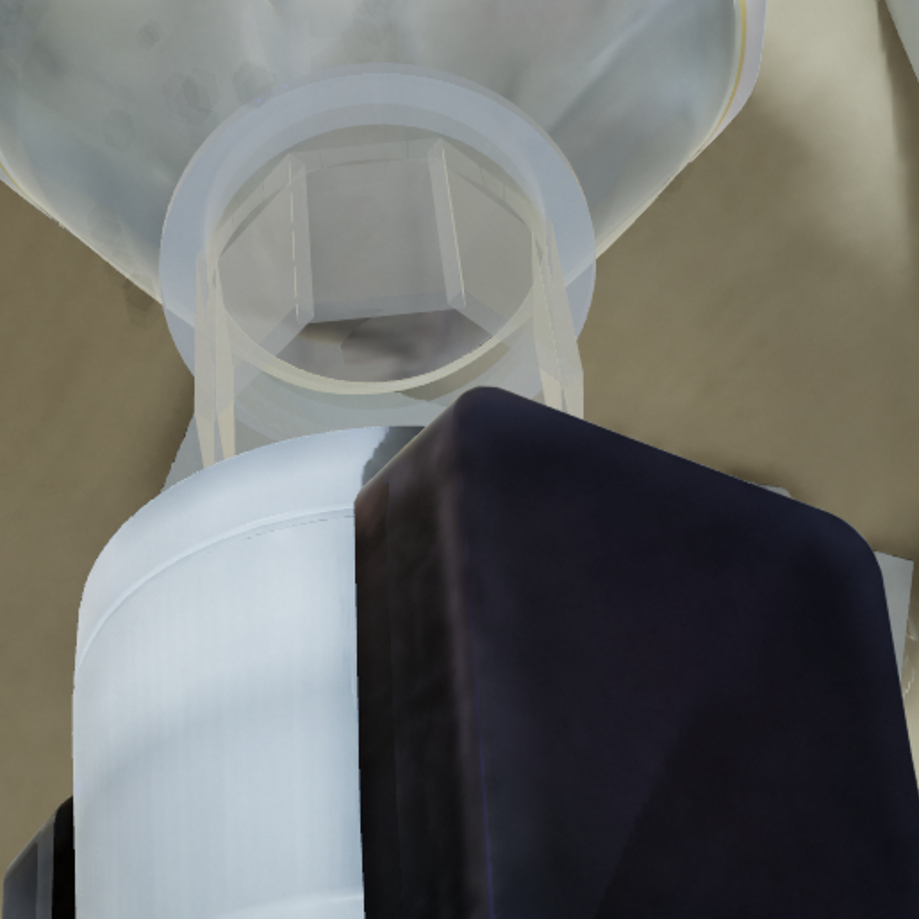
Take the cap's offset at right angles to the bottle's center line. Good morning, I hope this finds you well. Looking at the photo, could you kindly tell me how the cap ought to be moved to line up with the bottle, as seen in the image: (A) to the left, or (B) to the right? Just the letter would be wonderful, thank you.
B
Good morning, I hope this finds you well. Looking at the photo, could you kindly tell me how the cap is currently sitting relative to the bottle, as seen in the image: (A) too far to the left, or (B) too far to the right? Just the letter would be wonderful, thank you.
A
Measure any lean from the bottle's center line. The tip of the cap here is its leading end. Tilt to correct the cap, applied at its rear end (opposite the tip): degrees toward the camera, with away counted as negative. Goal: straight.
13°
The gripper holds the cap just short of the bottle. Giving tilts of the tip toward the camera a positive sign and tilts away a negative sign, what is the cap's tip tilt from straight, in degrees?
+13°
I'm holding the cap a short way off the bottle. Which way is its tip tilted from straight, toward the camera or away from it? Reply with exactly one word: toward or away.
toward
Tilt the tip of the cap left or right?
Left
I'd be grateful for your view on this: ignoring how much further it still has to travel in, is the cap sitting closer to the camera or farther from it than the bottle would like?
closer
